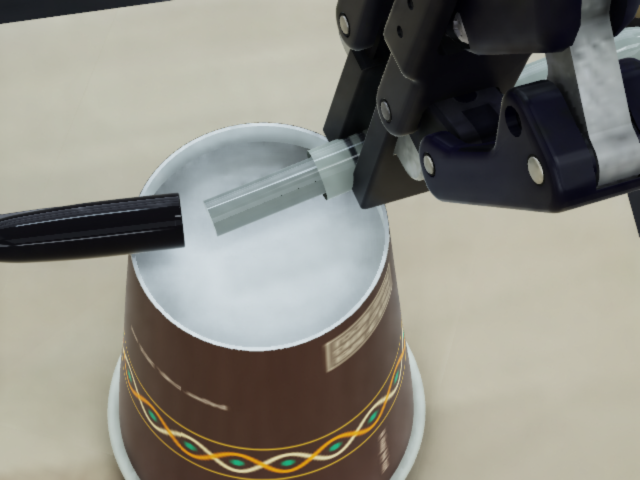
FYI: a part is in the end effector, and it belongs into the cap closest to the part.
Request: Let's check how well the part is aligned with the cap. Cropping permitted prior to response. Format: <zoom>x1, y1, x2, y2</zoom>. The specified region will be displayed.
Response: <zoom>120, 100, 340, 320</zoom>
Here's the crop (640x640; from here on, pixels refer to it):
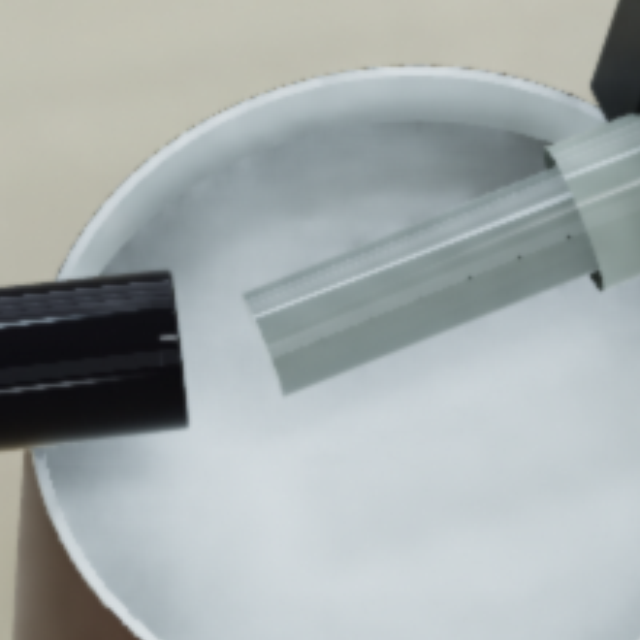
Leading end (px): x=263, y=345
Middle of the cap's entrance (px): x=181, y=348
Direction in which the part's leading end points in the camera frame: [-0.92, 0.38, -0.10]
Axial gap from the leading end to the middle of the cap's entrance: 6 mm
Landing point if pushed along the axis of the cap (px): x=181, y=355
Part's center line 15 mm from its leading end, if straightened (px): x=450, y=324

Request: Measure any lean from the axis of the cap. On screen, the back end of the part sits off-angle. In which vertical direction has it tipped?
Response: Up

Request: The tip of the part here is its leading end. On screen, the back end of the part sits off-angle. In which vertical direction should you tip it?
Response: Down

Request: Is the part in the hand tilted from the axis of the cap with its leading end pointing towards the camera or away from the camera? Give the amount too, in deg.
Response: 2 degrees towards
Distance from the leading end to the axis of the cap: 2 mm
